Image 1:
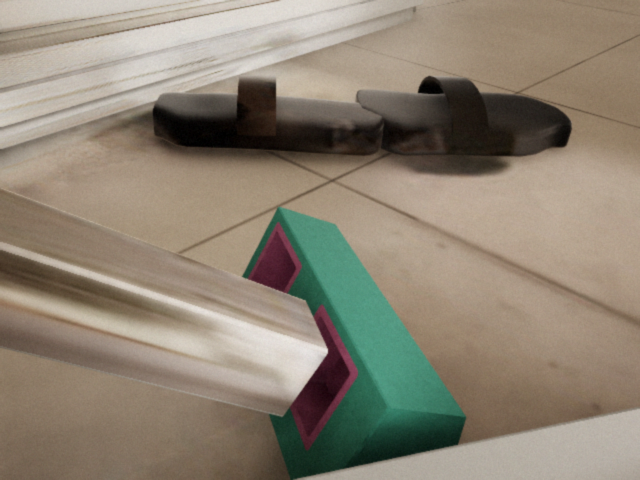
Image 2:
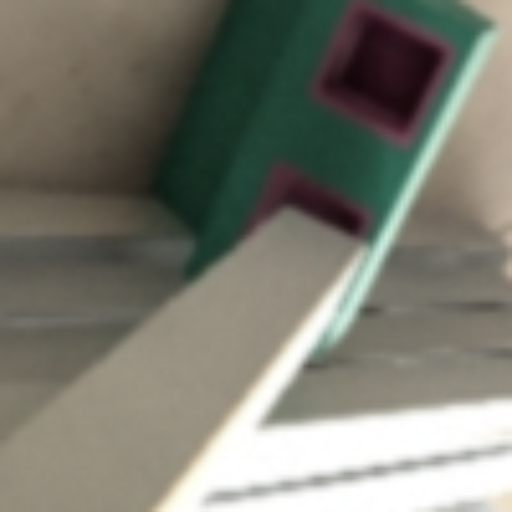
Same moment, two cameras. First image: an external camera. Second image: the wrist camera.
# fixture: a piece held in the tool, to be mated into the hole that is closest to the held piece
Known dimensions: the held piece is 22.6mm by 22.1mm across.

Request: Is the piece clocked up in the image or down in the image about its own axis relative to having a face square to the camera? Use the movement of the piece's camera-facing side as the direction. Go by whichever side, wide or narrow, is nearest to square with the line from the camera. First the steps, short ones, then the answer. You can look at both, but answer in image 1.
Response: Across its leading end, its midline runs from (272, 387) to (316, 323)
Square to the camera, that would run from (280, 399) to (306, 315)
So it's rolled about 33° down in the image
So: Down
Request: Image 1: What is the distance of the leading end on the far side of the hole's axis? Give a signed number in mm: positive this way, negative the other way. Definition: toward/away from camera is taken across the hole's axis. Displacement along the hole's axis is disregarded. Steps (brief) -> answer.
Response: Image 1: leading end at (293, 356), hole at (314, 374)
Image 2: leading end at (308, 263), hole at (303, 234)
Let g be the gap along the axis, d the offset away from image 1's camera, and s the offset downward in image 1
s ≈ -3.9 mm
In image 1 it looks 6.1 mm out along the axis: 0.84 g + 0.54 d + 0.01 s = 6.1
In image 2 it looks 6.6 mm across the axis (down is positive): -0.92 d - 0.4 s = 6.6
Solving: g = 10.8 mm, d = -5.5 mm
So: -5.5
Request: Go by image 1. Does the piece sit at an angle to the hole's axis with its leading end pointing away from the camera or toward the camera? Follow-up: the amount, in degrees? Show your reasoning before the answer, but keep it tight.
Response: If it were straight, the piece would be seen about 59° from end-on
It's seen about 60° from end-on
Its tail end leans 60 - 59 = 1° away from the camera, so its leading end points toward the camera
So: Toward, 1 degree
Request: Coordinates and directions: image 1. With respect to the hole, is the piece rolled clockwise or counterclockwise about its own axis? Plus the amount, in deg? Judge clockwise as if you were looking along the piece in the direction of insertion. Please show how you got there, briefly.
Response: Across its leading end, its midline runs from (272, 387) to (316, 323)
Matched to the hole, that would run from (271, 386) to (316, 324)
So it's rolled about 2° counterclockwise
So: Counterclockwise, 2 degrees
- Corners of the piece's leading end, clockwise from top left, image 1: (305, 299), (329, 351), (281, 418), (263, 360)
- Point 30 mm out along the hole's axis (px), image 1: (215, 360)
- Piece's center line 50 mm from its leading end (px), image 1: (106, 298)
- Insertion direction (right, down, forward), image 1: [0.83, 0.24, 0.51]
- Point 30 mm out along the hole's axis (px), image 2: (261, 264)
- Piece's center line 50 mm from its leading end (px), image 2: (257, 319)
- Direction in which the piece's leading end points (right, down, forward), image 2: [0.25, -0.31, 0.92]
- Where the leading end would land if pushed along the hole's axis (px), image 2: (322, 252)
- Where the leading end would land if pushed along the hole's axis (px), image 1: (327, 362)
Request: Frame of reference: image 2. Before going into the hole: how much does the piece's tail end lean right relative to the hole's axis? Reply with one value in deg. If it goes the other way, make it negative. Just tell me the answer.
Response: 7
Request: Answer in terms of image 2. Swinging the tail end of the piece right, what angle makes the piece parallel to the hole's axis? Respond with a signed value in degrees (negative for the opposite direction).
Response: -7
